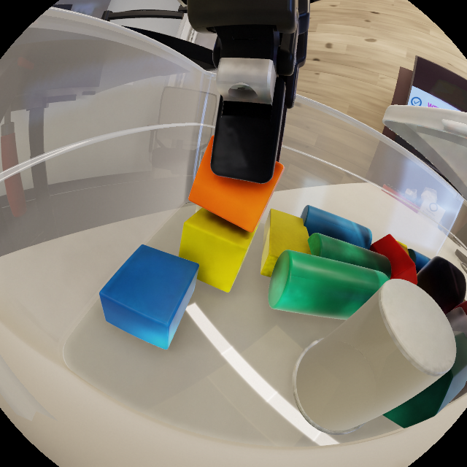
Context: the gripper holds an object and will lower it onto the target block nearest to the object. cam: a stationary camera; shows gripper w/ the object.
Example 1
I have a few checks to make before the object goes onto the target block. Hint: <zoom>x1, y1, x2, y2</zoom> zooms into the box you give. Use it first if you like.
<zoom>140, 150, 280, 290</zoom>
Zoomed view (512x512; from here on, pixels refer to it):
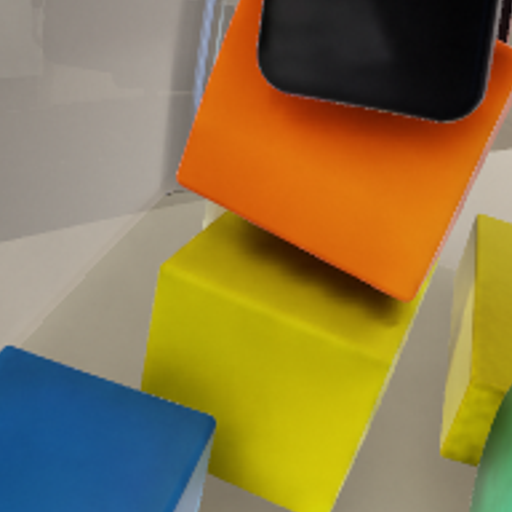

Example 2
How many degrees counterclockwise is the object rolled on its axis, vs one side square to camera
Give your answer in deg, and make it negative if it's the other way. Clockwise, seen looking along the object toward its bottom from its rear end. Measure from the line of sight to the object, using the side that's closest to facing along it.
-10

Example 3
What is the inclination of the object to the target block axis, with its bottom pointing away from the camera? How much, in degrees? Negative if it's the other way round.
-7

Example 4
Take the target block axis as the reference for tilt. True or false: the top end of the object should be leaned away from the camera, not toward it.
False

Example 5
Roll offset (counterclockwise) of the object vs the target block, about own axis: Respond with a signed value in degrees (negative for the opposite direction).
-1

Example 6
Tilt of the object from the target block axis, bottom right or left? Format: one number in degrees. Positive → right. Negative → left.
-9

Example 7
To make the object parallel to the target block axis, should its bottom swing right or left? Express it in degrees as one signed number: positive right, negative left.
9
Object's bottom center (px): (323, 216)
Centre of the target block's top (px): (314, 253)
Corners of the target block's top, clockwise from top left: (155, 262), (258, 180), (443, 248), (392, 357)
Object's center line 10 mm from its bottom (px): (355, 145)
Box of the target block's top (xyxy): [155, 180, 443, 357]
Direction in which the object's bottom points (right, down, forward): [-0.40, 0.83, 0.40]
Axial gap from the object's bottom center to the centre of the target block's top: 5.5 mm
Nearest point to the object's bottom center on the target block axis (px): (324, 216)
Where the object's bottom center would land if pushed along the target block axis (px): (314, 253)
